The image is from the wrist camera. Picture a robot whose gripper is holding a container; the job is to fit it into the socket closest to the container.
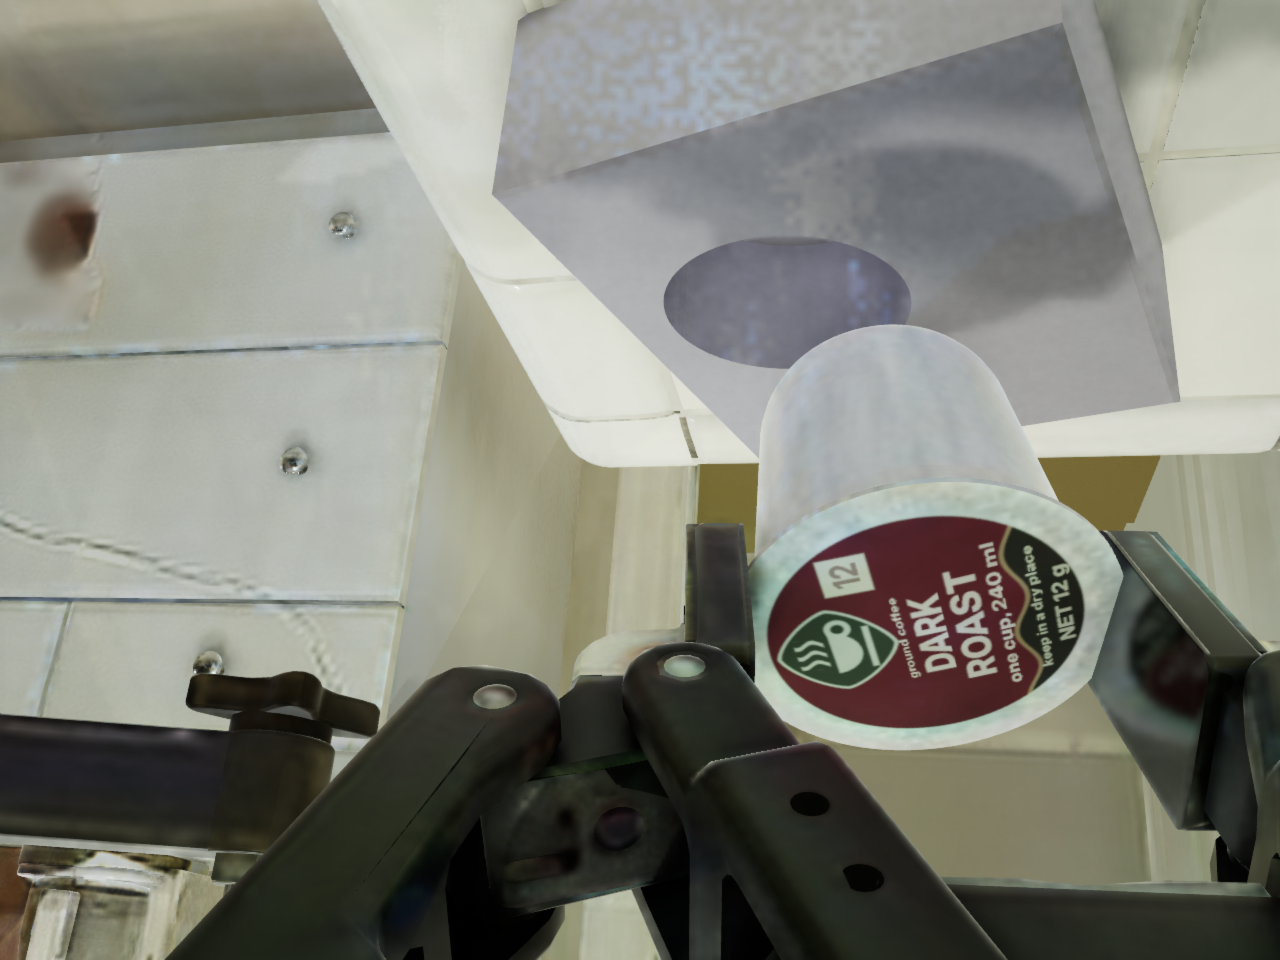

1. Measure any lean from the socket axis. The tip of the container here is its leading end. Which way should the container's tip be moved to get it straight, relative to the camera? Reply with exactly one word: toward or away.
toward
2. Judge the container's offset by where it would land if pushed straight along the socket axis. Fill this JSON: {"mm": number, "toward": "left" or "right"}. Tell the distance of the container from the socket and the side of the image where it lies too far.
{"mm": 16, "toward": "right"}
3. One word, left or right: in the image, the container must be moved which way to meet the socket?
left
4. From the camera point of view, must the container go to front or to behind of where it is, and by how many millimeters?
To behind, 9 mm
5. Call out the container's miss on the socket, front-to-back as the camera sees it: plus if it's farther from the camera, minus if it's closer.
-9 mm
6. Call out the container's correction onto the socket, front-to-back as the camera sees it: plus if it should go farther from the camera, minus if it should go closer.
+9 mm
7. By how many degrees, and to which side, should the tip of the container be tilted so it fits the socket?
6° to the right
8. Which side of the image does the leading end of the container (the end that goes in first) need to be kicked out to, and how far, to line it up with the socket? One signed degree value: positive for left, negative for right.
-6°
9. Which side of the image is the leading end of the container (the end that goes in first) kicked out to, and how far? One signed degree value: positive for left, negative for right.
6°
